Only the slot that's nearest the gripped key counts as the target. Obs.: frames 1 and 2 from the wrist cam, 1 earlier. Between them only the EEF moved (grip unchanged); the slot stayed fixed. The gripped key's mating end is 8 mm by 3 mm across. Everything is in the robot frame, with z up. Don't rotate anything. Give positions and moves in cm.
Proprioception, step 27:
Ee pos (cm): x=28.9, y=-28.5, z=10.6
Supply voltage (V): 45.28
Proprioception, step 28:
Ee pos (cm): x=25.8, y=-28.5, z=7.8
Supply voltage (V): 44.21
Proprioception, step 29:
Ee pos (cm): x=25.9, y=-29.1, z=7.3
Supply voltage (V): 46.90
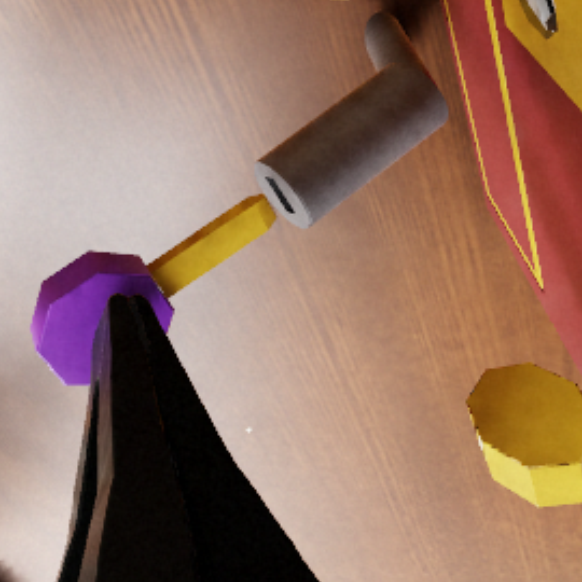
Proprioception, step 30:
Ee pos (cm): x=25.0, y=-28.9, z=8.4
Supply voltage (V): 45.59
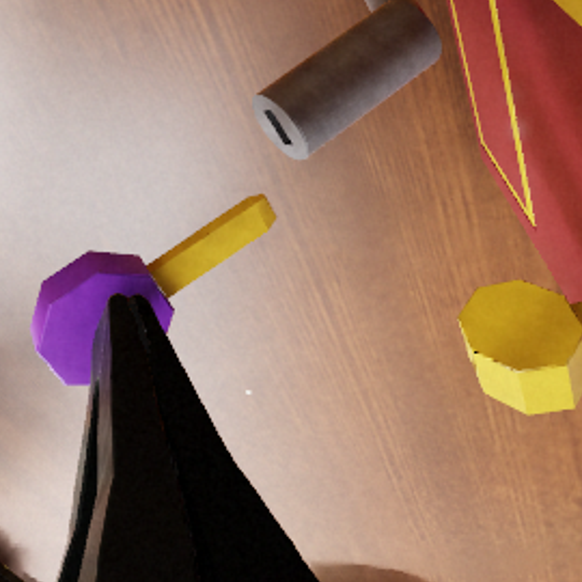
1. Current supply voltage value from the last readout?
45.59 V
